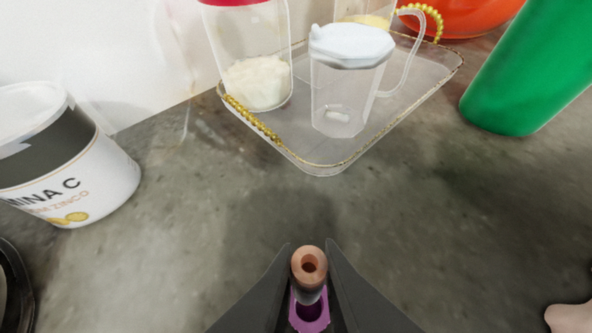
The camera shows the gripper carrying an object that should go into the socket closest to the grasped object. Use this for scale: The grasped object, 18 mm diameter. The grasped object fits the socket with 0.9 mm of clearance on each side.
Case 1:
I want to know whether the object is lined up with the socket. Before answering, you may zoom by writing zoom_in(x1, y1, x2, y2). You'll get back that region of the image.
zoom_in(240, 233, 340, 333)
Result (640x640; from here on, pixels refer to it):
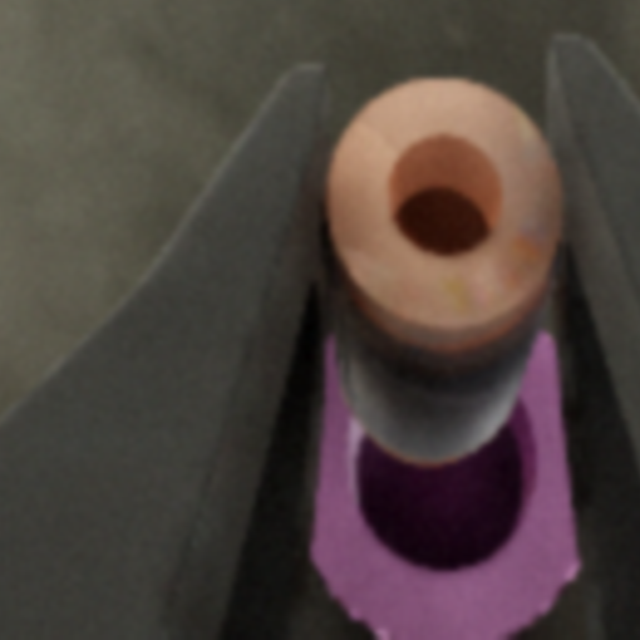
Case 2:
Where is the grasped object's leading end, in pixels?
(426, 370)
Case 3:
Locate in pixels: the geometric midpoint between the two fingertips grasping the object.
(438, 111)
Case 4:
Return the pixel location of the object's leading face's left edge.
(345, 370)
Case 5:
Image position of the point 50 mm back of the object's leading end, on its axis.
(441, 225)
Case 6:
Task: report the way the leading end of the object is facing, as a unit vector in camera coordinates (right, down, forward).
[0.02, 0.66, 0.75]
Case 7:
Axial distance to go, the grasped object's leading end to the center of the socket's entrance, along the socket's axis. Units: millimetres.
Unclear from nearly end-on: roughly 5 to 23 mm. A look from the side would settle it.
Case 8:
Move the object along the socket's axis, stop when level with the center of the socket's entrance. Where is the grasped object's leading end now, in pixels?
(426, 386)
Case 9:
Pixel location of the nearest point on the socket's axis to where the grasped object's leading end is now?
(443, 442)
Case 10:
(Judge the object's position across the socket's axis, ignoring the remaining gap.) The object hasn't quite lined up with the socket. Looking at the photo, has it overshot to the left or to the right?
It has overshot to the left.
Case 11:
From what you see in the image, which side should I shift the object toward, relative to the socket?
The right
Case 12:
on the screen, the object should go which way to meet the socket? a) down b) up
a
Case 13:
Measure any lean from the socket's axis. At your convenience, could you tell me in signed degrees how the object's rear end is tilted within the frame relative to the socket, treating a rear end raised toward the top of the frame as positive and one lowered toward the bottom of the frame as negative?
+3.0°
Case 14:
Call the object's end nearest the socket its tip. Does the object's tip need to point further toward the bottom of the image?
No
